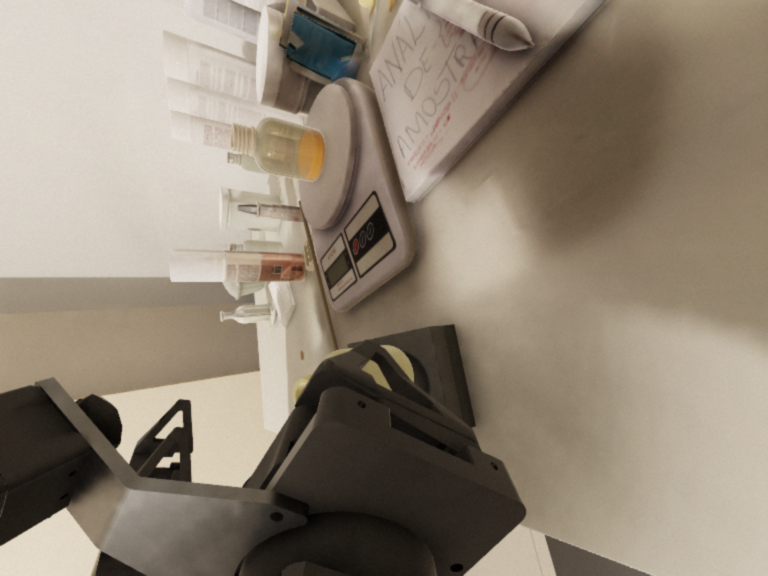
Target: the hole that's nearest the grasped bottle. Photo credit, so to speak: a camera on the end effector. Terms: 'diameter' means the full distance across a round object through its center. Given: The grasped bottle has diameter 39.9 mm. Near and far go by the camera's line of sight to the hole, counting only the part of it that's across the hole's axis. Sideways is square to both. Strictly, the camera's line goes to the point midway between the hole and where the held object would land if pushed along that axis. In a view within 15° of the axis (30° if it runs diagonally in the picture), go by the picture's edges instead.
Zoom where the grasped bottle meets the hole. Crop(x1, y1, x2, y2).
crop(330, 270, 500, 440)
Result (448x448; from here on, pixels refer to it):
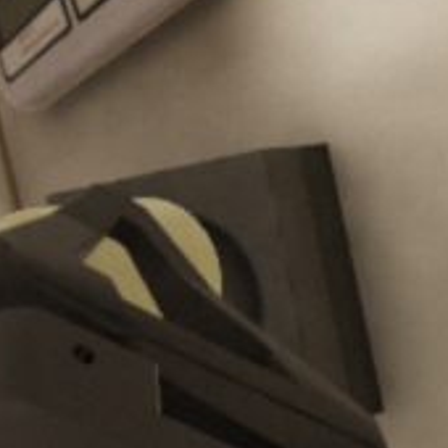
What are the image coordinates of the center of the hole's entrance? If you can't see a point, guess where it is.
(184, 299)
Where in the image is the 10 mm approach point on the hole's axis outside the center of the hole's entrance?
(163, 307)
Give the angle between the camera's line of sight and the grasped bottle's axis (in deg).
35
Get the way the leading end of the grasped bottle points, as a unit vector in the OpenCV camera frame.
[0.57, 0.10, 0.82]
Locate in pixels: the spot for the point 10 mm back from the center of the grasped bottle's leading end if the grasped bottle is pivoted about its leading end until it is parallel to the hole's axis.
(134, 282)
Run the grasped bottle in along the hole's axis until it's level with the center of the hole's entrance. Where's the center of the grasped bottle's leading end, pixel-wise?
(169, 272)
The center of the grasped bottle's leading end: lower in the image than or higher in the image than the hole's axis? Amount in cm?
0.8 cm higher
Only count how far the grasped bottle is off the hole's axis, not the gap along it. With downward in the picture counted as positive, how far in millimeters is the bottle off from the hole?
-8 mm
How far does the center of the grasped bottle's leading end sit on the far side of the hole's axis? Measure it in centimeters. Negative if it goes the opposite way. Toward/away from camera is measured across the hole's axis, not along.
0.2
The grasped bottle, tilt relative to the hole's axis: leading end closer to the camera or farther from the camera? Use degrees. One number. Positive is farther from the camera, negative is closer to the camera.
1
